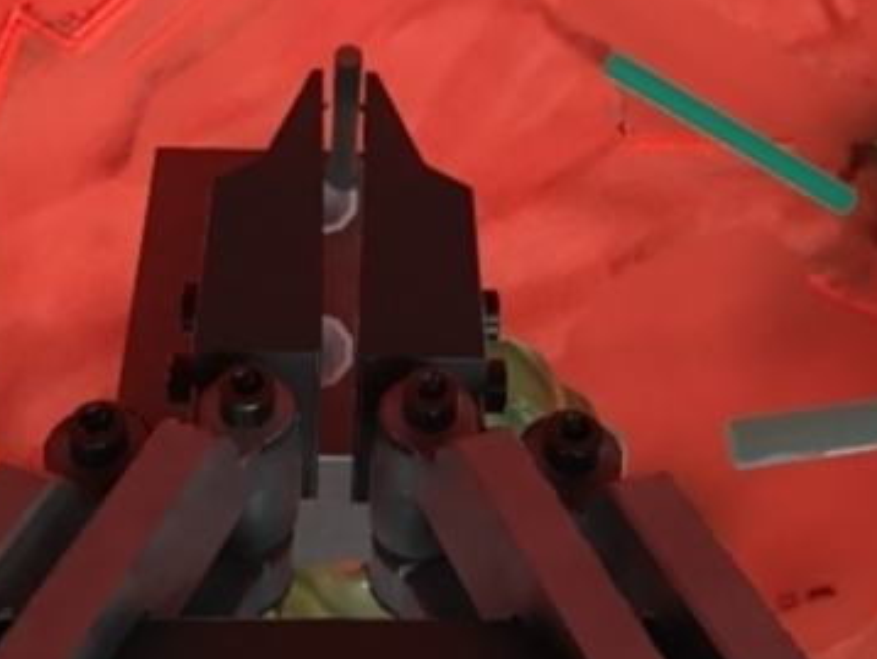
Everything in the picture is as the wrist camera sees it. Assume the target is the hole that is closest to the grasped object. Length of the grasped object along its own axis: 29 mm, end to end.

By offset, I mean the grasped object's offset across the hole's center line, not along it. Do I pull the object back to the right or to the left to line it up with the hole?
left
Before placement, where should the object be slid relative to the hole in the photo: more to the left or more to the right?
It should be slid more to the left.
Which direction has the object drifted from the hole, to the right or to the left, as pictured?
It has drifted to the right.
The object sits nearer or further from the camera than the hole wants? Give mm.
Nearer, 2.2 mm.
